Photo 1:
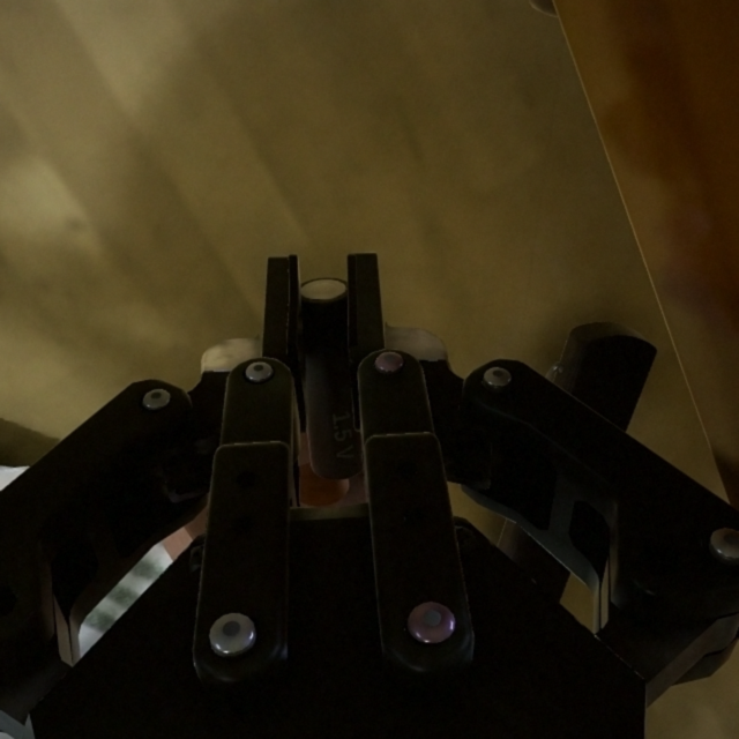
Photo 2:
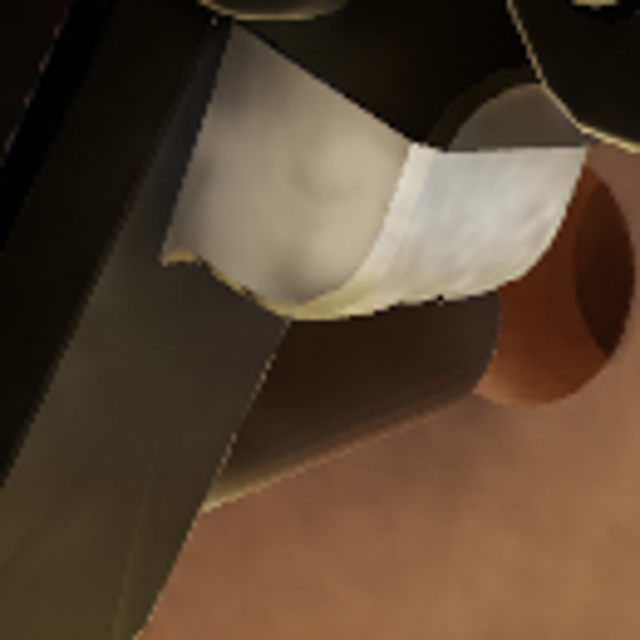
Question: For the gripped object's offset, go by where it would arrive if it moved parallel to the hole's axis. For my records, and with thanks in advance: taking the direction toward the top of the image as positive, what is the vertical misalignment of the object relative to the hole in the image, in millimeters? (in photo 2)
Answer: -0.8 mm
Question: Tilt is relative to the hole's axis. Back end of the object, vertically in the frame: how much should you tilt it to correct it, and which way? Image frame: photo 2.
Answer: 10°, up
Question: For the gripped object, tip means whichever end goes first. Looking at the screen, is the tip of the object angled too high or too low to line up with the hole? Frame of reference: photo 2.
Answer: Too high
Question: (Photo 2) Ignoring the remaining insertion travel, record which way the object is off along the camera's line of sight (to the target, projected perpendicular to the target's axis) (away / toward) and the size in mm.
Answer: Away, 6.8 mm
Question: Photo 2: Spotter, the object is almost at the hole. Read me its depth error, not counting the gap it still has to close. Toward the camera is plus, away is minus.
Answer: -6.8 mm
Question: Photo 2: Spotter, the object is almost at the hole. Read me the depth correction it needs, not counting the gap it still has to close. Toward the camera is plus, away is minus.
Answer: +6.8 mm
